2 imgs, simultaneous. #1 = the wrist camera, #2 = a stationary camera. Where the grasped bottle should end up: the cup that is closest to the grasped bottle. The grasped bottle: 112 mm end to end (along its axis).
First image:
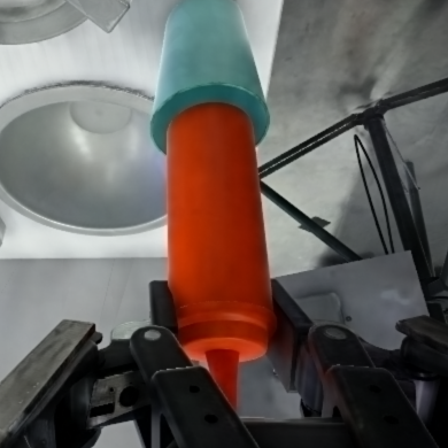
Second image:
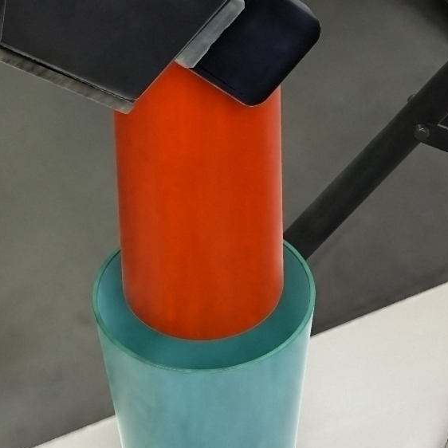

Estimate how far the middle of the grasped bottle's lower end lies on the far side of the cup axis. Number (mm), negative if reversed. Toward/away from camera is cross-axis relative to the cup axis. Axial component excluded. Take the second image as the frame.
0.2
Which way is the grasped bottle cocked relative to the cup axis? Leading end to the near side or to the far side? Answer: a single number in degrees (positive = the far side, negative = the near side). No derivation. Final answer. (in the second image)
-1
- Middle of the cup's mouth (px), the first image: (208, 129)
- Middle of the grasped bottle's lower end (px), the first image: (208, 132)
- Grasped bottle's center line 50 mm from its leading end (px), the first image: (215, 235)
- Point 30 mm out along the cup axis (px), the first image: (210, 187)
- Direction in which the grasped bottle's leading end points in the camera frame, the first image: [0.06, -0.87, 0.49]
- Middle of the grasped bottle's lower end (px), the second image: (203, 287)
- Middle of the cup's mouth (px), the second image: (203, 292)
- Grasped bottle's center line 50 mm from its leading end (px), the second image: (197, 111)
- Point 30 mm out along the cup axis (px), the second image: (199, 190)
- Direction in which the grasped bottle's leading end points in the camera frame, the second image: [0.05, 0.73, 0.68]
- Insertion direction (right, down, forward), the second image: [0.06, 0.72, 0.69]
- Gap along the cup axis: 1.4 mm
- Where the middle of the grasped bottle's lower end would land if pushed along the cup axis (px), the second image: (203, 291)
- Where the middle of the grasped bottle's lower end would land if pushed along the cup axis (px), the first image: (208, 129)
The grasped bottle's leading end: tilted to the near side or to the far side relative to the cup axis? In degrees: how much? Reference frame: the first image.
0°
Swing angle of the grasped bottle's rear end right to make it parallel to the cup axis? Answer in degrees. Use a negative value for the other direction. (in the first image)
-1
